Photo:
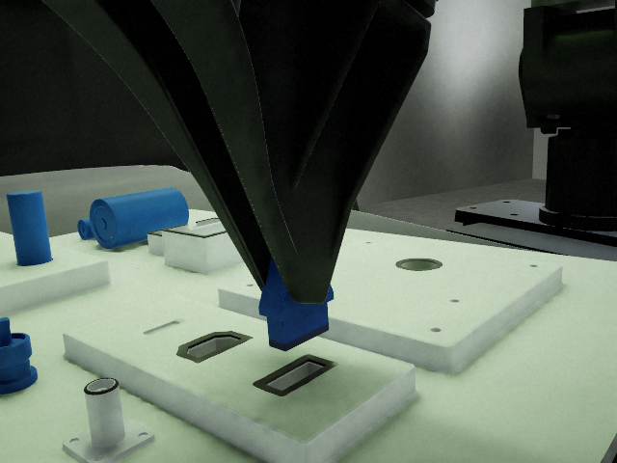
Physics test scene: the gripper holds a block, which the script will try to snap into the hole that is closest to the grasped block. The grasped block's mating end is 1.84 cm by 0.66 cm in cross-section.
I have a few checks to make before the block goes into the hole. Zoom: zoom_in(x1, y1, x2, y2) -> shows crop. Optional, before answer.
zoom_in(240, 260, 390, 410)
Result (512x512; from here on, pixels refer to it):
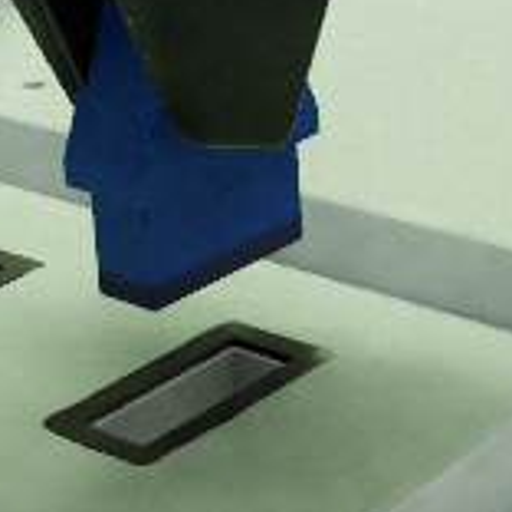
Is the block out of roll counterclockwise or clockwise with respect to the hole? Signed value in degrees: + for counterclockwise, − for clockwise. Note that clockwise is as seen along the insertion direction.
-2
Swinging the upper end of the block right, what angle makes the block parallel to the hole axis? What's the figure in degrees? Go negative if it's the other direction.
1
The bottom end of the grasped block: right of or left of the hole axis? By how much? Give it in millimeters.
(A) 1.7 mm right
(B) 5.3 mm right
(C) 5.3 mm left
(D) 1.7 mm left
A
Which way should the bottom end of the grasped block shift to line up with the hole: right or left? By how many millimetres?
Left, 1.7 mm
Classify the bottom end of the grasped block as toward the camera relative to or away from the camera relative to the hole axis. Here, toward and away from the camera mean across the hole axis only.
Away
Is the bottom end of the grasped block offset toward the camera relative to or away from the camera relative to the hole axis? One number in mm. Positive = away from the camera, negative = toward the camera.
3.8
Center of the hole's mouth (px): (190, 388)
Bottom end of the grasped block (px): (203, 265)
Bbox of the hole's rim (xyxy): [76, 335, 297, 447]
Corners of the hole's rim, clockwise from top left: (76, 421), (232, 335), (297, 357), (142, 447)
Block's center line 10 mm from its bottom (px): (195, 153)
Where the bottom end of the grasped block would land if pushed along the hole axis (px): (209, 366)
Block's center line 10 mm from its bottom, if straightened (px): (197, 153)
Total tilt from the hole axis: 1°
